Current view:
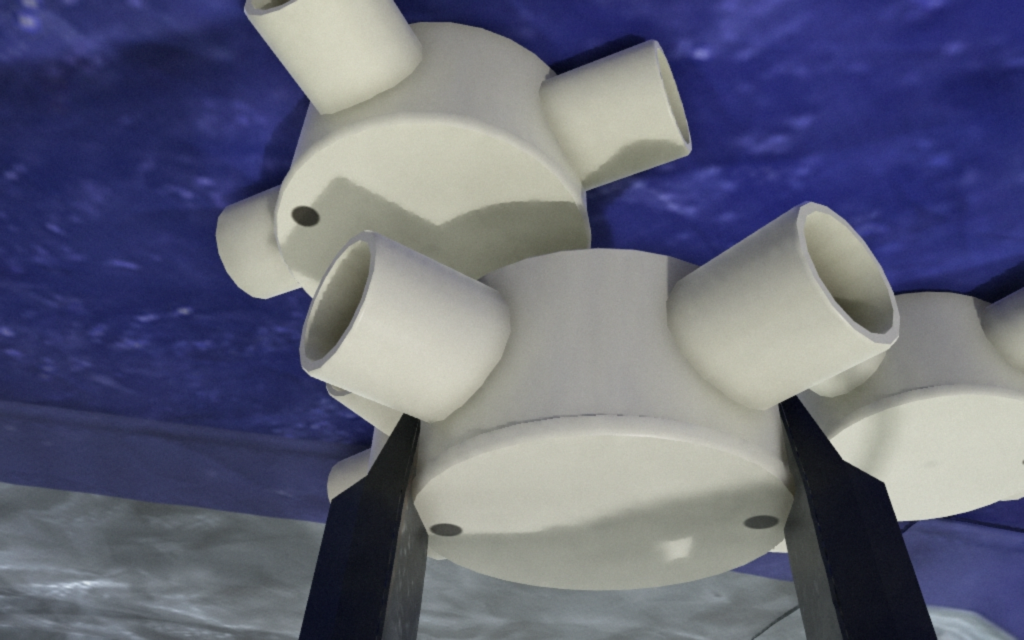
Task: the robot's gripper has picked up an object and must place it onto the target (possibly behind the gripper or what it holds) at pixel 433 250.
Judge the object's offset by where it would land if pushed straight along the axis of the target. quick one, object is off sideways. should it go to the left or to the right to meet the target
to the left
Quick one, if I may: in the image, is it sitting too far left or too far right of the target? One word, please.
right
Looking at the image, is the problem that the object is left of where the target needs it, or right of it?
It's right of it.
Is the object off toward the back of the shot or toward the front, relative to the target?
Toward the back
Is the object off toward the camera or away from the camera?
away from the camera
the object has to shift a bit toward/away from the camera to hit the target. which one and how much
toward, 2.6 mm
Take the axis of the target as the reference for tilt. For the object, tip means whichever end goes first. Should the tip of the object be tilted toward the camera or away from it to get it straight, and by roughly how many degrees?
Away from the camera, 5°
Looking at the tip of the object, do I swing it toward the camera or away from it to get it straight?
Away
